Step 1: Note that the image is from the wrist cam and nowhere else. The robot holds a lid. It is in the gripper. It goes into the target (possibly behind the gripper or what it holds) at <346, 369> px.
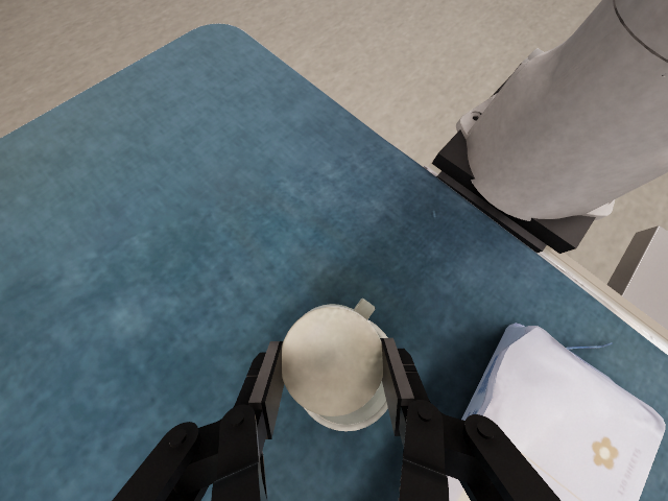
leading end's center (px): [332, 349]
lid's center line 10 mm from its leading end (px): [332, 355]
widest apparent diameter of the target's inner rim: 108 px
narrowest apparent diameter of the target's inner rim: 97 px
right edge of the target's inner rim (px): [394, 369]
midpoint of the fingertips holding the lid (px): [332, 357]
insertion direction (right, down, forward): [-0.02, 0.30, 0.95]
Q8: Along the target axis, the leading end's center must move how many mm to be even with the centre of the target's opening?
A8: Hard to tell from nearly end-on: about 21 to 40 mm. A side view would help.
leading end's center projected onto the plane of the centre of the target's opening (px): [332, 345]
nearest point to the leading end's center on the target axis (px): [349, 377]
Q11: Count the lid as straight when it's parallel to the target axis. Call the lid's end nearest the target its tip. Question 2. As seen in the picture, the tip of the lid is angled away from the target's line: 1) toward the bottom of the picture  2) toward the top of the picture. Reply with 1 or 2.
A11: 2
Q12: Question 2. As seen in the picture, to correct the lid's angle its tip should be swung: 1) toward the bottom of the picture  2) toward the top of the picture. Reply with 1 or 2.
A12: 1
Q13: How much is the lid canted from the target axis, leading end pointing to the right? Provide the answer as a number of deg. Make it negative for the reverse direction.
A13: 1.4
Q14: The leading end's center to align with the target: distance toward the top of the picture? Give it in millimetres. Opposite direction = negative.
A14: -15.2
